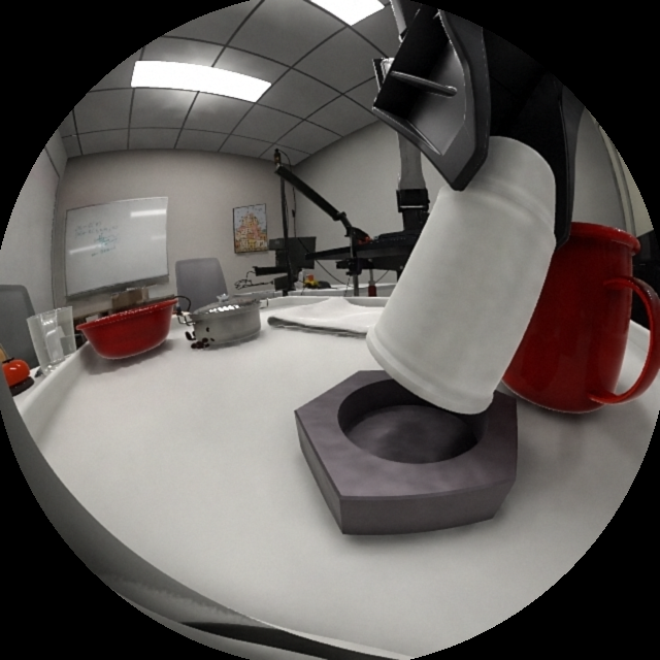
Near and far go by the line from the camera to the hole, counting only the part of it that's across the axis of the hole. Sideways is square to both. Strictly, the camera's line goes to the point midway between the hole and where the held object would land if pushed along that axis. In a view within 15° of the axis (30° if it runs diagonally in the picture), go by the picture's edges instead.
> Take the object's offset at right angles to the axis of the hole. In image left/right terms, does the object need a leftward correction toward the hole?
Yes

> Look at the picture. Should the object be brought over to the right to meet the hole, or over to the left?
left

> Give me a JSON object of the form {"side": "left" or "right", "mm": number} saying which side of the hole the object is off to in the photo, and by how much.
{"side": "right", "mm": 4}

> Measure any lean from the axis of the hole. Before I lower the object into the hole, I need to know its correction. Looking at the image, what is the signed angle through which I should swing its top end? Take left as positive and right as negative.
26°

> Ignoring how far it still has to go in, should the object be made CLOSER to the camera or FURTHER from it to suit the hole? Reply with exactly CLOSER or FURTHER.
CLOSER

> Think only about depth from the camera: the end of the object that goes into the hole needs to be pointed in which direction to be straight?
Toward the camera

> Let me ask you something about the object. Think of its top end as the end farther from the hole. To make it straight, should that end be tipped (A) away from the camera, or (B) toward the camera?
A
